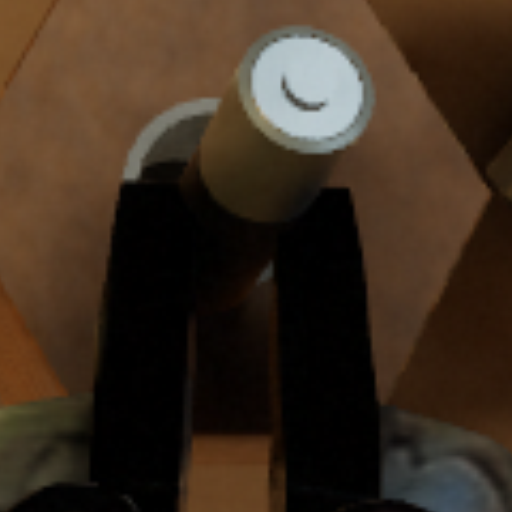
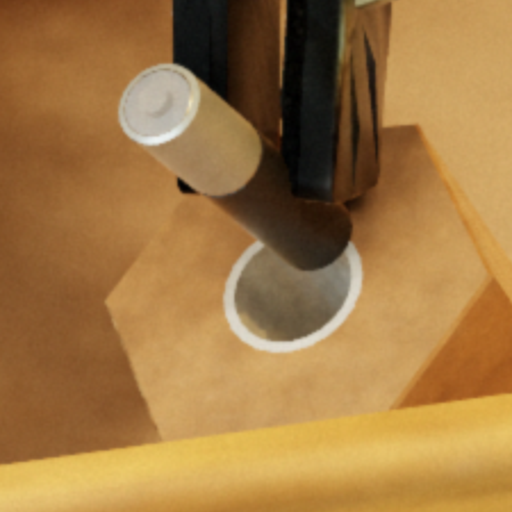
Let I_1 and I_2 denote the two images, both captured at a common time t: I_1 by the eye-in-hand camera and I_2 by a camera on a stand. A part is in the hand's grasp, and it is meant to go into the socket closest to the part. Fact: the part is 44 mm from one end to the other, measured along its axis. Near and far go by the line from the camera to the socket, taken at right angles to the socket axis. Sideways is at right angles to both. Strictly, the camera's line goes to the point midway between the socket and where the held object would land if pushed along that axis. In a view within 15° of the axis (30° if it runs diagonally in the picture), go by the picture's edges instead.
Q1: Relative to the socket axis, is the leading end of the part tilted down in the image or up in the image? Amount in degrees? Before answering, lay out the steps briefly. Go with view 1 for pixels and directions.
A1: Leading end at x=200, y=262
30 mm back along its center line: x=271, y=149
If it were straight, that would be at x=263, y=204
The difference has a component of 56.5 px up in the image
At about 12.1 px/mm, that's 56.5 / 12.1 = 4.7 mm
Its back end leans asin(4.7 / 30) = 9° that way, so its leading end points down in the image
Answer: 9° down
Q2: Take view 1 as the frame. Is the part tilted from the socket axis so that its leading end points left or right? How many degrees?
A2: 2° left
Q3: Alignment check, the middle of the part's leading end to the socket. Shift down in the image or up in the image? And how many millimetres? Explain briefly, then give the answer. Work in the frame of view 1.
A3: Leading end at x=200, y=262, socket at x=220, y=192
Gap along the axis ≈ 0.7 mm
Pushed straight in, it lands at x=198, y=264
Its miss has a component of 72.2 px down in the image
Scale that way ≈ 10.37 px/mm
Offset = 72.2 / 10.37 = 7.0 mm
Answer: 7.0 mm up
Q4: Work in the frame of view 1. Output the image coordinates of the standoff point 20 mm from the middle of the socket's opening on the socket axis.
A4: x=262, y=148
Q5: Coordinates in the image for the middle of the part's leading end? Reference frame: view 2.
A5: x=316, y=234
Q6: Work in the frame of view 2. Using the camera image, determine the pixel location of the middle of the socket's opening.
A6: x=292, y=286
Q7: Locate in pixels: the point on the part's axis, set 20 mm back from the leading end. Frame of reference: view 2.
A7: x=245, y=175
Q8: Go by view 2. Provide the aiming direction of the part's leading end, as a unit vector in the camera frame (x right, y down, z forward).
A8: [0.41, 0.33, 0.85]
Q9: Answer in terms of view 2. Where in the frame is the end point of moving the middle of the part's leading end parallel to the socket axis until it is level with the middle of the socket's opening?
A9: x=318, y=237
